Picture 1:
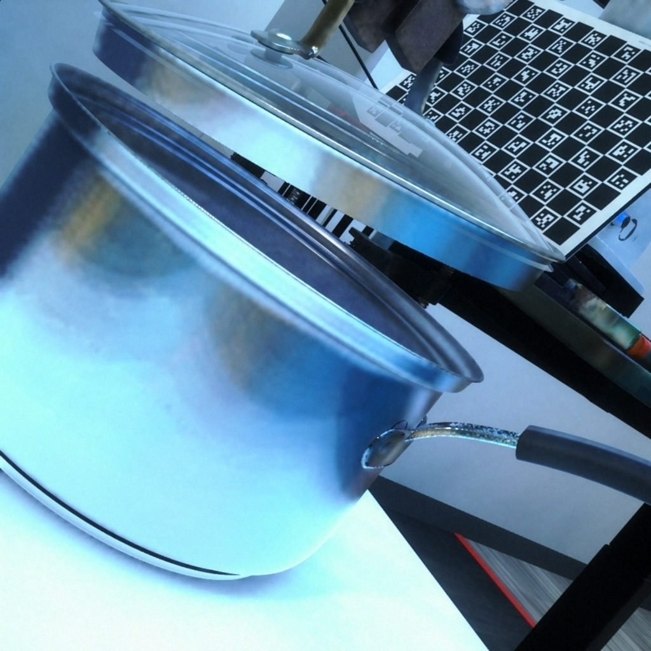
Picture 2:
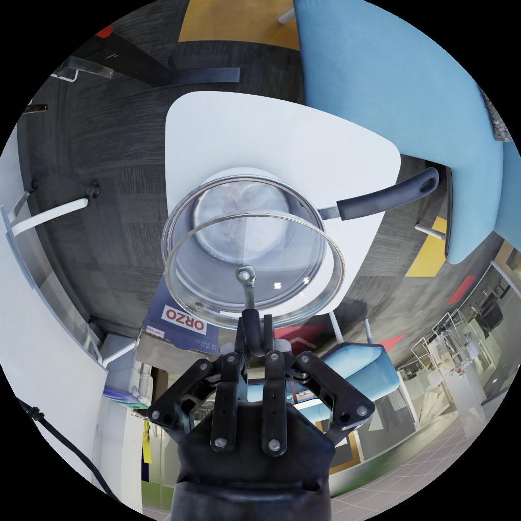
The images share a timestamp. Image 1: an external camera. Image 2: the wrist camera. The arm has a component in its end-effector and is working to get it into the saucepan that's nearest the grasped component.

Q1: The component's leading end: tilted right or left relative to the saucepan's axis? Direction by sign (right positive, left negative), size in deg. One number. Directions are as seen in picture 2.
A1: 3
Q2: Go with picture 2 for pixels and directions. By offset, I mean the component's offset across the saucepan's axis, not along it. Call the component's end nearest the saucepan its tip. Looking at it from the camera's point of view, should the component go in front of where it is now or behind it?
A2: front
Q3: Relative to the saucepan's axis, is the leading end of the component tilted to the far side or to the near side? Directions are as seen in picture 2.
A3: Near side
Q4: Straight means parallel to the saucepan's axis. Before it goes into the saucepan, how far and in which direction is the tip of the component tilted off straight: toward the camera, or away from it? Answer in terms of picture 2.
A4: 7° toward the camera
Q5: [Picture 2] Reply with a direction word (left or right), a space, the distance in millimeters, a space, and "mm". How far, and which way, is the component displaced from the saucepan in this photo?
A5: right 8.7 mm
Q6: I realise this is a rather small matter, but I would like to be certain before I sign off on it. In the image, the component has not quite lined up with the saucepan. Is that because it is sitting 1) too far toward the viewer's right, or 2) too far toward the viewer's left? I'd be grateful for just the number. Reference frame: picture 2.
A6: 1
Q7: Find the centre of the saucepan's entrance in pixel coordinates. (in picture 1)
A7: x=278, y=220
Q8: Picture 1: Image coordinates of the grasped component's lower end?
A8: x=316, y=168
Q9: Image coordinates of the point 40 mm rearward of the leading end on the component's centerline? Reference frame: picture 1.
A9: x=376, y=57
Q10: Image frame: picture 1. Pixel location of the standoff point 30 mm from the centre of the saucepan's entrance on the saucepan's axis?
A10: x=329, y=148
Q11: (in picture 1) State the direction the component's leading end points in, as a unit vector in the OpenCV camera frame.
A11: [-0.48, 0.85, 0.23]
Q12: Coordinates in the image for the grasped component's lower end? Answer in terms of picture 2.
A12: x=255, y=280
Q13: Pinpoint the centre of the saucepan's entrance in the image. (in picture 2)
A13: x=244, y=260
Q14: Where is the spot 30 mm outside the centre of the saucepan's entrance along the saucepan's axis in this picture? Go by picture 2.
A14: x=245, y=280
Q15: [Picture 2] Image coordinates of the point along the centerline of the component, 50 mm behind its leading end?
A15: x=256, y=328
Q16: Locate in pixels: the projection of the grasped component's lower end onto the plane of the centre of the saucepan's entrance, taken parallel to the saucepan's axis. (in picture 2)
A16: x=253, y=266
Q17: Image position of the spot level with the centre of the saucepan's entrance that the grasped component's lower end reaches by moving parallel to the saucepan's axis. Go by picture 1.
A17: x=276, y=224
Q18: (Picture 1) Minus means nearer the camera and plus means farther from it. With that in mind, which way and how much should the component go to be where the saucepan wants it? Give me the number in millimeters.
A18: +11.8 mm
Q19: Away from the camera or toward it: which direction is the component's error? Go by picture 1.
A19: Toward the camera.
